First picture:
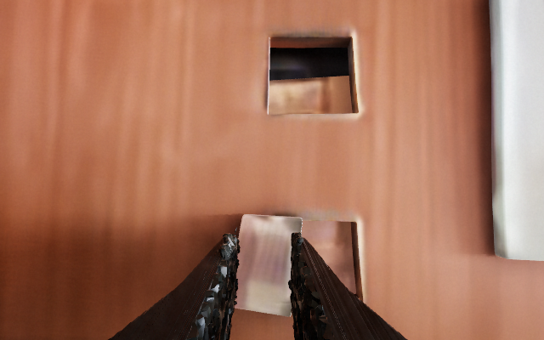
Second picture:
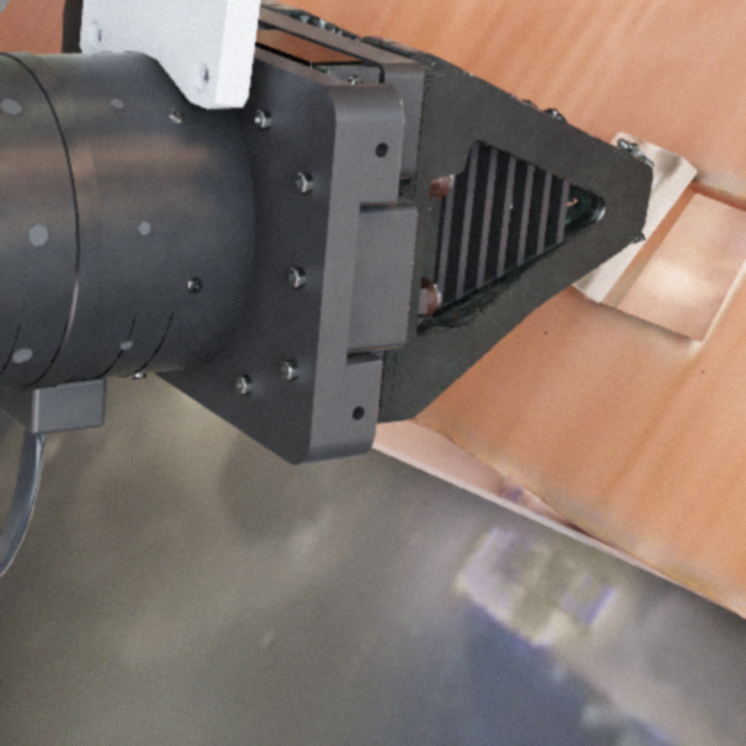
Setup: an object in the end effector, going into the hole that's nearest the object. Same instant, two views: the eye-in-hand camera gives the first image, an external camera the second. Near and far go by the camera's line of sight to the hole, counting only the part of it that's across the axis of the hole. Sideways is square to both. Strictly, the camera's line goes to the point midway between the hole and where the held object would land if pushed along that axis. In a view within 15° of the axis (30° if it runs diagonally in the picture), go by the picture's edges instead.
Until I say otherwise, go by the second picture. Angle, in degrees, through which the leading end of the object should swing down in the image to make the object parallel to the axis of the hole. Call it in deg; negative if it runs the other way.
-2
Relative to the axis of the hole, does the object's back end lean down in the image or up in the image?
Up
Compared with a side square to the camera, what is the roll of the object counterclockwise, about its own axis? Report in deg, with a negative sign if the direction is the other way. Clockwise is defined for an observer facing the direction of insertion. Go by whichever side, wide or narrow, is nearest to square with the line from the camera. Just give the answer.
6
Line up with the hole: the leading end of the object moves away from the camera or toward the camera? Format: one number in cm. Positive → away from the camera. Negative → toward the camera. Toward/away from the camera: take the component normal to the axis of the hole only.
-1.7
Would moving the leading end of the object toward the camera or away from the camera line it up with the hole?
Toward
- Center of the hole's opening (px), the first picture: (312,260)
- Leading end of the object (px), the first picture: (265,259)
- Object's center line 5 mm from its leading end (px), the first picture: (264,262)
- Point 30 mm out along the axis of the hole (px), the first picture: (325,287)
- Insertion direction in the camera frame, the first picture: [0.01, 0.06, 1.00]
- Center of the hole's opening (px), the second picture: (679,252)
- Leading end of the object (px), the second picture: (619,220)
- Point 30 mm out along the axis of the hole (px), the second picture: (586,179)
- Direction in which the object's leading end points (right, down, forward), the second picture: [0.65, 0.45, 0.61]
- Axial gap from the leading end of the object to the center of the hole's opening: 0.3 cm
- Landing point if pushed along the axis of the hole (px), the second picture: (629,227)
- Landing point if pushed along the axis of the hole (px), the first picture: (265,257)
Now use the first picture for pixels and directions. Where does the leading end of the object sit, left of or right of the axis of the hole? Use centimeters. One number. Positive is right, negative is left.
-1.8
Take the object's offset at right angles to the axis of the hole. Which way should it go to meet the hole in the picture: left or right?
Right
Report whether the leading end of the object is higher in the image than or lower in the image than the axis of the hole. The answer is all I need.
Higher
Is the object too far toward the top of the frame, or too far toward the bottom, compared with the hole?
Too far toward the top
